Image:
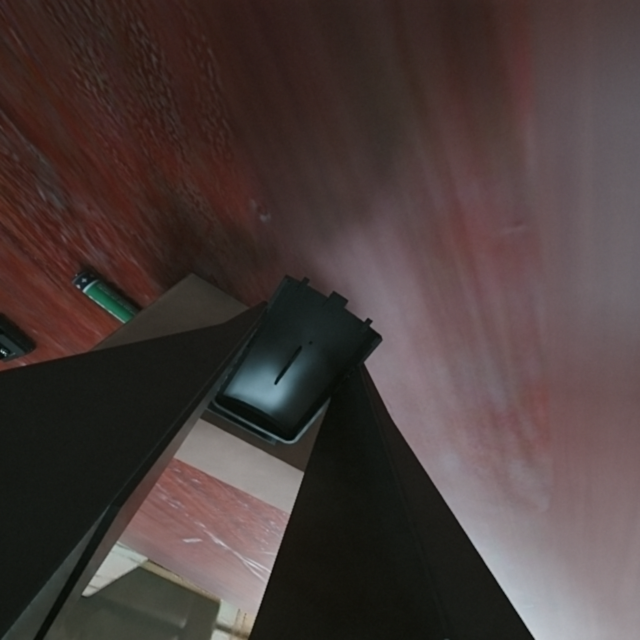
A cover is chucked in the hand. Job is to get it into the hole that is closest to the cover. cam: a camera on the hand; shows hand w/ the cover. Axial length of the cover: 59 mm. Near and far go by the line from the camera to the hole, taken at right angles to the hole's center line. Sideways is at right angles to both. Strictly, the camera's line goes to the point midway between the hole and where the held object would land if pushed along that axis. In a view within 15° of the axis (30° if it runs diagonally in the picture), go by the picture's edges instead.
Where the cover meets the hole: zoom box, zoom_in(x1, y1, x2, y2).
zoom_in(140, 270, 380, 510)
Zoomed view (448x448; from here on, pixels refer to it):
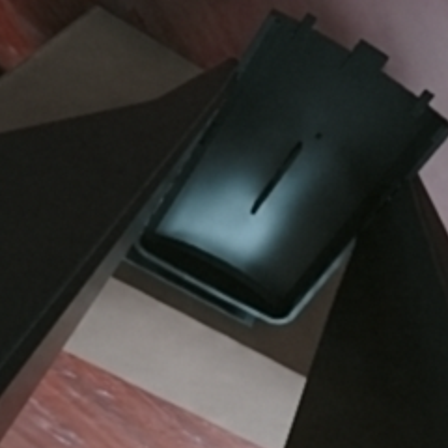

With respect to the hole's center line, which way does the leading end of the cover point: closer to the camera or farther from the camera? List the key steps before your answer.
Leading end at (211, 277)
50 mm back along its center line: (344, 93)
If it were straight, that would be at (335, 132)
The difference has a component of 44.0 px farther from the camera
At about 3.61 px/mm, that's 44.0 / 3.61 = 12.2 mm
Its tail end leans asin(12.2 / 50) = 14° that way, so its leading end points closer to the camera
Final answer: closer

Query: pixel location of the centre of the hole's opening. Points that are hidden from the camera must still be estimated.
(172, 256)

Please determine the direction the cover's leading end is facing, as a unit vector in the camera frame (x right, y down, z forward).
[-0.55, 0.76, 0.35]

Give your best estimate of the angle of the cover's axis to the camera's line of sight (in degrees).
47 degrees

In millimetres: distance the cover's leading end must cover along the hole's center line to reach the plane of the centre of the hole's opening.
3.3 mm

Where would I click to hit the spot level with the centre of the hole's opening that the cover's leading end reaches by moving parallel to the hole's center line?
(205, 284)
